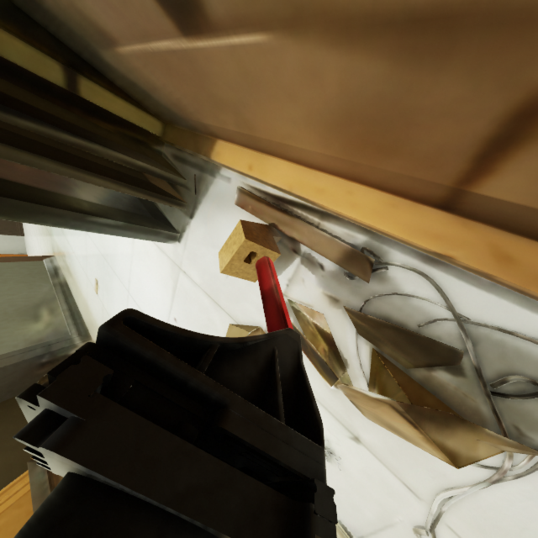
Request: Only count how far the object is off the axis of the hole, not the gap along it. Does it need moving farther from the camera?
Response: Yes.
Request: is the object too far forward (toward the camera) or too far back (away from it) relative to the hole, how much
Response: too far forward, 5.2 mm
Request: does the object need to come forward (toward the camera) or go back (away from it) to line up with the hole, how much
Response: back, 5.2 mm
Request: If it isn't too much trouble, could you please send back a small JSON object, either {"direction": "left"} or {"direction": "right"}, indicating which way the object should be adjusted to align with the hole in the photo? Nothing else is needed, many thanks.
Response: {"direction": "left"}
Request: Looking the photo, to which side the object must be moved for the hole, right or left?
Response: Left
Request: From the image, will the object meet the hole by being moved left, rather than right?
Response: Yes
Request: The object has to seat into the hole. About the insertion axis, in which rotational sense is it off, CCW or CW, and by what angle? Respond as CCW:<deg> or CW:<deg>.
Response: CW:20.1
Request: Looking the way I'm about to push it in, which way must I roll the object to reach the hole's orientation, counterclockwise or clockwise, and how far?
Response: Counterclockwise, 20.1°.
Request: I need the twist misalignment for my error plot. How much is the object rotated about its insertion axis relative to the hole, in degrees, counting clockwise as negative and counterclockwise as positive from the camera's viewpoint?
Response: -20.1°
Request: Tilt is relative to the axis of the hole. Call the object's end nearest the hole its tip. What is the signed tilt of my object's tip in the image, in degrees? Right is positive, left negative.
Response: 4.0°
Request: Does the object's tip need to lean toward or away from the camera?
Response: It needs to lean toward the camera.
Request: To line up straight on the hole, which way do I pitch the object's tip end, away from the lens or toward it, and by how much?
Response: Toward the lens, 3.6°
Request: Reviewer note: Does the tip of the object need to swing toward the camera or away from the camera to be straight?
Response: The tip needs to swing 3.6° toward the camera.
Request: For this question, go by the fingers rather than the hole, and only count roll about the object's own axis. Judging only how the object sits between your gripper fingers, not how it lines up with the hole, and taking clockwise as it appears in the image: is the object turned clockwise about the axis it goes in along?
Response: Yes
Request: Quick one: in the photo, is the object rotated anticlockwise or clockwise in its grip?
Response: It's rotated clockwise in its grip.
